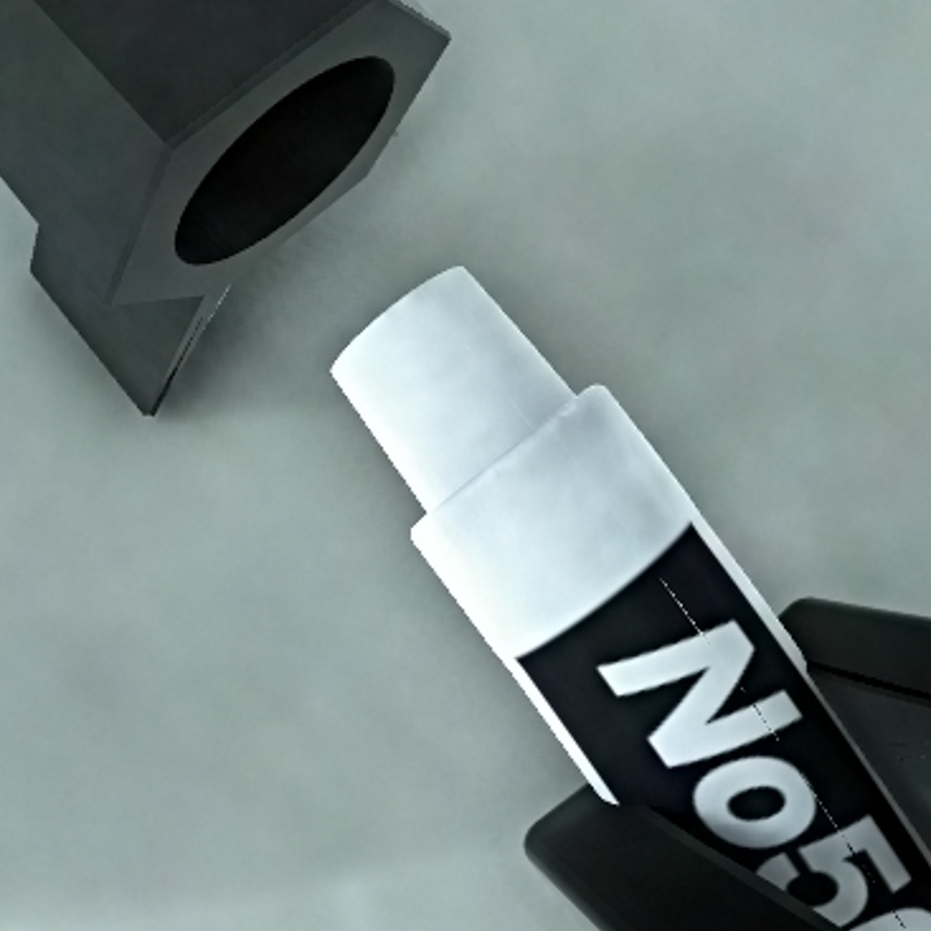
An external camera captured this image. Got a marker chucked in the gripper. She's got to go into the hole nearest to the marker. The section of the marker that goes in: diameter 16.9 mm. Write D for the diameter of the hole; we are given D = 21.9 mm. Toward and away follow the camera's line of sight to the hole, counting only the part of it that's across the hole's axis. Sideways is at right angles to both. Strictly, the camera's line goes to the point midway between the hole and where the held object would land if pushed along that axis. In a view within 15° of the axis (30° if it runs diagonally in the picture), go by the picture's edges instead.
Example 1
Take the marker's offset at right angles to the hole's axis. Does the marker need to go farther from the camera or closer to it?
Farther from the camera, by 2.1 mm.
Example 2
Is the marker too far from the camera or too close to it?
Too close to the camera, by 2.1 mm.
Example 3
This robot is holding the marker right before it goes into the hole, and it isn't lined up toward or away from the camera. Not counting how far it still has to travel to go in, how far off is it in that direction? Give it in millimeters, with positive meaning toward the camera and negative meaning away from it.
+2.1 mm
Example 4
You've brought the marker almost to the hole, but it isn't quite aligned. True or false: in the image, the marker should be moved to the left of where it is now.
False
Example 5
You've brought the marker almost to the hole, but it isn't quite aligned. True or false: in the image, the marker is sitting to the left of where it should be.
True
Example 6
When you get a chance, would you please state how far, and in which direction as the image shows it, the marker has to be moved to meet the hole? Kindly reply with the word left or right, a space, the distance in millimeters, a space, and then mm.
right 1.8 mm
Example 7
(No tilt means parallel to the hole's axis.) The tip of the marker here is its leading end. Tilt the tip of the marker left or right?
Left
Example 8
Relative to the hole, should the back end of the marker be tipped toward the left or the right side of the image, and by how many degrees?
Toward the right side, 3 degrees
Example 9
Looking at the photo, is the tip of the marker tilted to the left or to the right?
To the right.
